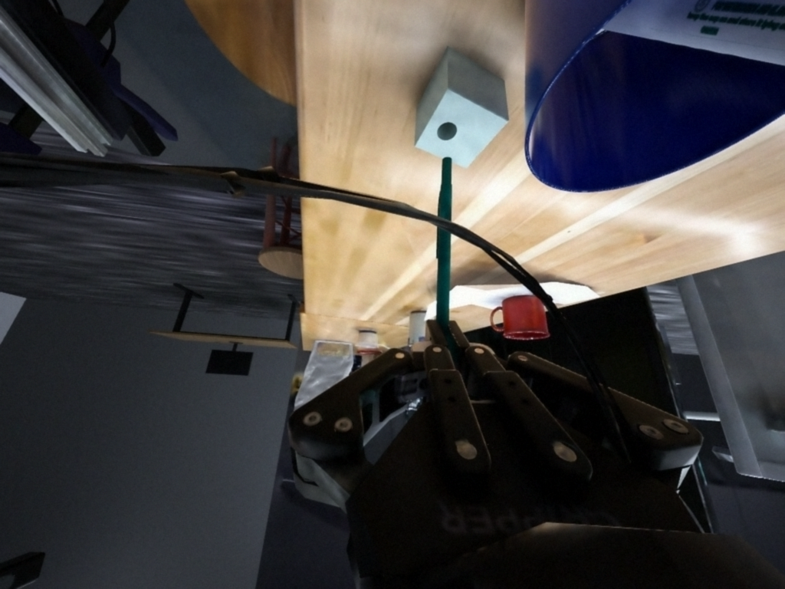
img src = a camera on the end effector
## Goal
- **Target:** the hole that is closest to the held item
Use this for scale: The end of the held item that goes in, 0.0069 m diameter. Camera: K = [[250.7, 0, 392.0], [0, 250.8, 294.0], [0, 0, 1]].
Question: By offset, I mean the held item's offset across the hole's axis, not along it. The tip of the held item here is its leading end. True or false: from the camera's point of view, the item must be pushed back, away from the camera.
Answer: False
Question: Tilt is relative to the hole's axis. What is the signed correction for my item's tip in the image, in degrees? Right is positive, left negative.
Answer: -2°
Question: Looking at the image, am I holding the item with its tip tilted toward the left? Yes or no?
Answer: No
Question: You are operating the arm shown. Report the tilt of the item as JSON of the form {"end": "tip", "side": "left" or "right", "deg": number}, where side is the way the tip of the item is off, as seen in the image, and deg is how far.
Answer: {"end": "tip", "side": "right", "deg": 2}
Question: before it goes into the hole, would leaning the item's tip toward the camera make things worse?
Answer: yes
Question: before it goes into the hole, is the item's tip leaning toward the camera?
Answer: yes
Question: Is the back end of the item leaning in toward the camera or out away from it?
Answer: away
